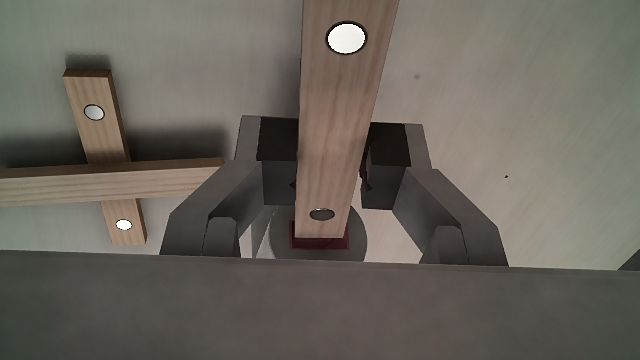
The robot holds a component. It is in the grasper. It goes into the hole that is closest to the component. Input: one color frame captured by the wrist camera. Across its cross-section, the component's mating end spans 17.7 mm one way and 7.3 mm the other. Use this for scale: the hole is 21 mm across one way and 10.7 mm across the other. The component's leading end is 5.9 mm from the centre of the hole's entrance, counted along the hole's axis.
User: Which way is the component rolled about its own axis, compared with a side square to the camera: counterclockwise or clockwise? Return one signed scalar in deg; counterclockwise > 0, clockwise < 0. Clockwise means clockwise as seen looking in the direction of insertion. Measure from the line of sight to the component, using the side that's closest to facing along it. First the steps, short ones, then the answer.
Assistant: Across its leading end, its midline runs from [294, 228] to [342, 229]
Square to the camera, that would run from [294, 226] to [342, 232]
So it's rolled about 7° counterclockwise
=> +7

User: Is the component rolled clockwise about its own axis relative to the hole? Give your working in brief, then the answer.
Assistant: Across its leading end, its midline runs from [294, 228] to [342, 229]
Matched to the hole, that would run from [294, 230] to [342, 228]
So it's rolled about 4° clockwise
=> Yes

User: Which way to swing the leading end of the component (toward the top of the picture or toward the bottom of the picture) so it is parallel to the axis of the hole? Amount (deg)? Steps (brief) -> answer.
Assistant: Leading end at [318, 229]
50 mm back along its center line: [329, 145]
If it were straight, that would be at [362, 163]
The difference has a component of 16.9 px toward the top of the picture
At about 3.19 px/mm, that's 16.9 / 3.19 = 5.3 mm
Its back end leans asin(5.3 / 50) = 6° that way, so its leading end points toward the bottom of the picture
=> 6 deg up

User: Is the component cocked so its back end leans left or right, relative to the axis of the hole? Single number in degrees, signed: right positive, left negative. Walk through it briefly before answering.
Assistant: Leading end at [318, 229]
50 mm back along its center line: [329, 145]
If it were straight, that would be at [362, 163]
The difference has a component of 31.9 px left
At about 3.57 px/mm, that's 31.9 / 3.57 = 8.9 mm
Its back end leans asin(8.9 / 50) = 10° that way, so its leading end points right
=> -10

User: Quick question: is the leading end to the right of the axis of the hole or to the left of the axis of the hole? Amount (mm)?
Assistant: 1.6 mm left

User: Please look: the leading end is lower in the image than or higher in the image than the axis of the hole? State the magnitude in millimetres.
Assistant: 0.2 mm higher

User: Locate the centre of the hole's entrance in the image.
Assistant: [319, 235]

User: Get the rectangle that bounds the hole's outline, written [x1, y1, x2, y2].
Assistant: [291, 221, 347, 249]

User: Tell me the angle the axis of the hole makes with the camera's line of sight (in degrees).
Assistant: 24

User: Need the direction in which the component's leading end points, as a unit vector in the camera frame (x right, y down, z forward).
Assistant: [-0.06, 0.55, 0.83]

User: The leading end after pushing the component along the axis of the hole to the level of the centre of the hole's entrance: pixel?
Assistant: [315, 234]
